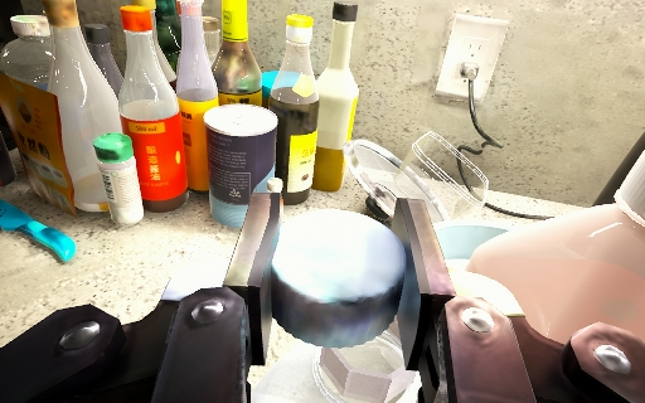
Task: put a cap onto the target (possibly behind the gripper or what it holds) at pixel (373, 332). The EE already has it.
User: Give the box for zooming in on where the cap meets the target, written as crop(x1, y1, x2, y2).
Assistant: crop(150, 73, 480, 403)
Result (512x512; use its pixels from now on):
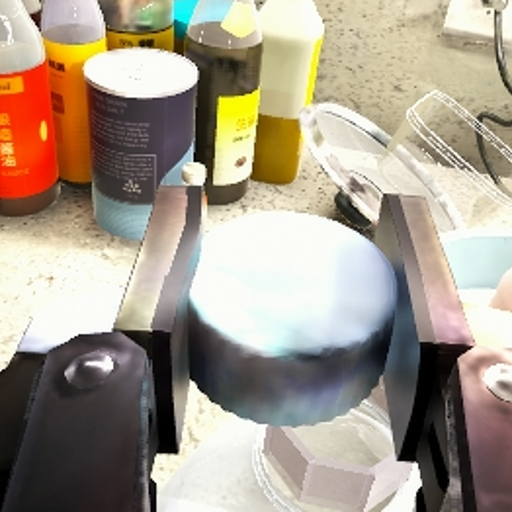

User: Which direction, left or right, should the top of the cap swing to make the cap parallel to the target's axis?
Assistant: right

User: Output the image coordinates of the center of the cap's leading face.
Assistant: (283, 340)

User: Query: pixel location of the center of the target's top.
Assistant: (346, 402)

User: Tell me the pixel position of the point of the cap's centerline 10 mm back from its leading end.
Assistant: (287, 293)

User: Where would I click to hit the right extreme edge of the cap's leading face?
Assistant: (385, 362)

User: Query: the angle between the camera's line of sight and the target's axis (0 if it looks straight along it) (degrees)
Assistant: 40°

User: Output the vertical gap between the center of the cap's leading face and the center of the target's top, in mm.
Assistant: 13 mm

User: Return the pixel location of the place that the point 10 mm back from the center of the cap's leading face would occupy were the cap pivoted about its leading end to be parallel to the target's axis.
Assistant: (290, 294)

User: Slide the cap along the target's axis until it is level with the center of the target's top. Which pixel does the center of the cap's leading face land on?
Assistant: (274, 392)
